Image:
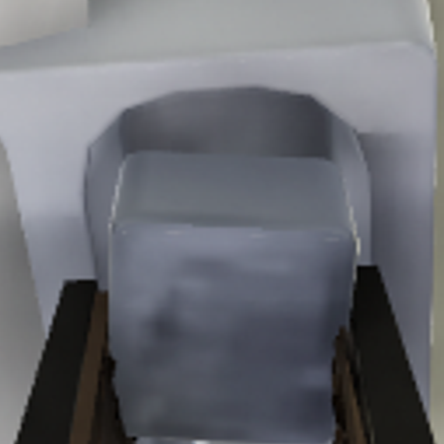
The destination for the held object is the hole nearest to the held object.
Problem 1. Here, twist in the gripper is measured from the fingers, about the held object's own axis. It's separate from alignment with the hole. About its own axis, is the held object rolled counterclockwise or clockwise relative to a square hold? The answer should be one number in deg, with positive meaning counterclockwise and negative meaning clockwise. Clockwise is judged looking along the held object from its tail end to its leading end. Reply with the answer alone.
-7.3
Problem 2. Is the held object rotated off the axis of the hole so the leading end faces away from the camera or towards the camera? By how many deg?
2.8° away
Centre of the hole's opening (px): (229, 234)
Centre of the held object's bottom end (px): (226, 255)
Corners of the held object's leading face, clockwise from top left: (122, 144), (343, 154), (321, 357), (121, 346)
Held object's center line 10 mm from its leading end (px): (226, 303)
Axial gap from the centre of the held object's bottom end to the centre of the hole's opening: 4.5 mm
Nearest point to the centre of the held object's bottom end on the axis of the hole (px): (230, 254)
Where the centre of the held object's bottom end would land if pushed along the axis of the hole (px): (225, 235)
